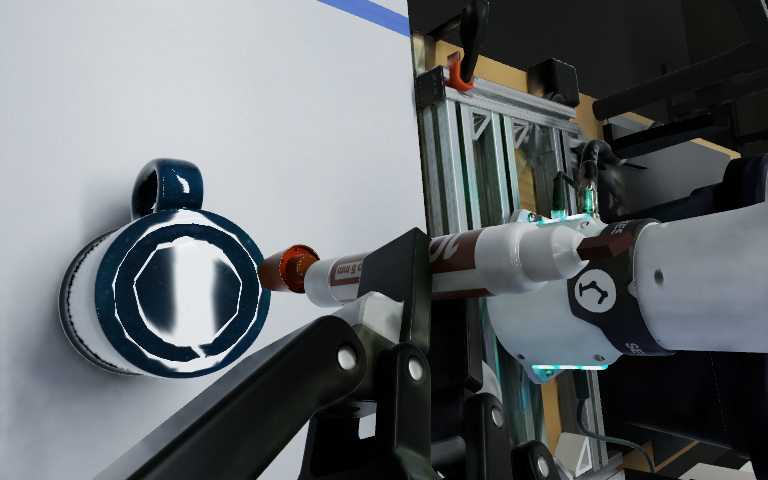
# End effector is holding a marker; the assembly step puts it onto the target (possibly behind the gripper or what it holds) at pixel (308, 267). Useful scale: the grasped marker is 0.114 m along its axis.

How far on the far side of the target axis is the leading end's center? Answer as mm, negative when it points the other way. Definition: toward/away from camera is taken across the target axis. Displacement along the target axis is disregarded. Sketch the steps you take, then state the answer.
Leading end at (324, 283), target at (308, 267)
Gap along the axis ≈ 1.4 mm
Pushed straight on, it lands at (322, 284)
Its miss has a component of 11.1 px away from the camera
Scale that way ≈ 2.28 px/mm
Offset = 11.1 / 2.28 = 4.9 mm
Final answer: 4.9

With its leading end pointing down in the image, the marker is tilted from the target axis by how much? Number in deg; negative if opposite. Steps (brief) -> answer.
Leading end at (324, 283)
50 mm back along its center line: (414, 271)
If it were straight, that would be at (415, 272)
The difference has a component of 0.4 px up in the image
At about 3.35 px/mm, that's 0.4 / 3.35 = 0.1 mm
Its tail end leans asin(0.1 / 50) = 0° that way
Final answer: 0

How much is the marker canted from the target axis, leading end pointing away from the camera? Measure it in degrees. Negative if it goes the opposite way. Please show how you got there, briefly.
If it were straight, the marker would be seen about 33° from end-on
It's seen about 32° from end-on
Its tail end leans 33 - 32 = 1° toward the camera, so its leading end points away from the camera
Final answer: 1

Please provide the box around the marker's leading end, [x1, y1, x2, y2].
[303, 260, 344, 308]

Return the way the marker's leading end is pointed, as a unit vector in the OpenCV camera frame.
[-0.63, 0.14, 0.77]

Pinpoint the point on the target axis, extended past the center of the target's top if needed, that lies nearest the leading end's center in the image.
(310, 267)
